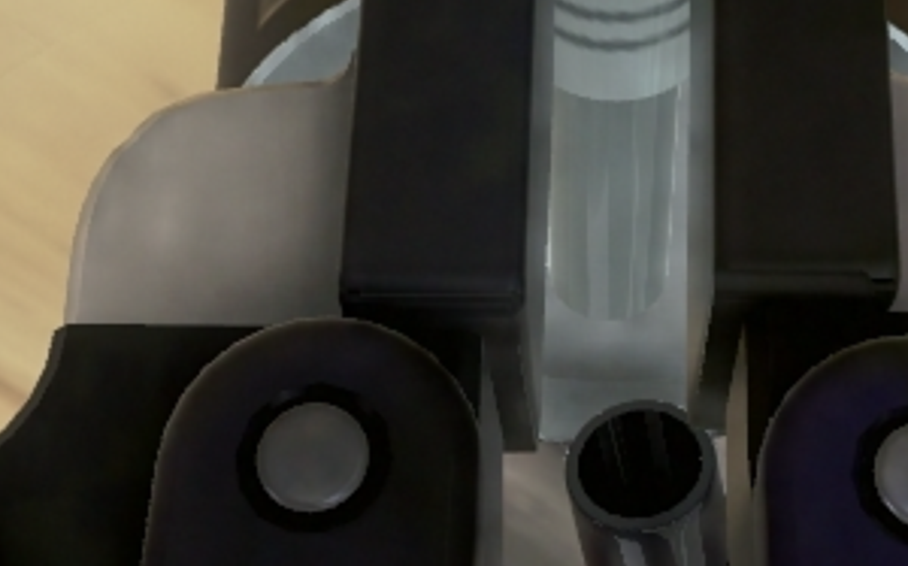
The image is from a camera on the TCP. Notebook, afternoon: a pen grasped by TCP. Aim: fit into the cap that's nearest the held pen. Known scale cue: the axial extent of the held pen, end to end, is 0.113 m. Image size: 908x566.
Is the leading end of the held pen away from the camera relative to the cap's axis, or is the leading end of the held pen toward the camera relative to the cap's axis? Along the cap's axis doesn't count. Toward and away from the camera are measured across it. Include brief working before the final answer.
Leading end at (608, 270), cap at (639, 462)
Gap along the axis ≈ 21.7 mm
Pushed straight in, it lands at (642, 432)
Its miss has a component of 28.3 px away from the camera
Scale that way ≈ 10.26 px/mm
Offset = 28.3 / 10.26 = 2.8 mm
=> Away

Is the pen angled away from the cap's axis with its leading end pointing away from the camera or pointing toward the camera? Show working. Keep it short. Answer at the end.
If it were straight, the pen would be seen about 39° from end-on
It's seen about 35° from end-on
Its rear end leans 39 - 35 = 4° toward the camera, so its leading end points away from the camera
=> Away

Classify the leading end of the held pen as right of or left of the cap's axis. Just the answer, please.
Right

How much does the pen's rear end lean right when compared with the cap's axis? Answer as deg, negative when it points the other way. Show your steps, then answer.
Leading end at (608, 270)
20 mm back along its center line: (612, 97)
If it were straight, that would be at (569, 85)
The difference has a component of 39.5 px right
At about 14.85 px/mm, that's 39.5 / 14.85 = 2.7 mm
Its rear end leans asin(2.7 / 20) = 8° that way, so its leading end points left
=> 8
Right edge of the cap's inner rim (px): (701, 448)
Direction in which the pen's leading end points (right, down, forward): [-0.02, 0.68, 0.74]
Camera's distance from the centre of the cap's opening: 15.3 cm
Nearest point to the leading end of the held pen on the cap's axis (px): (604, 301)
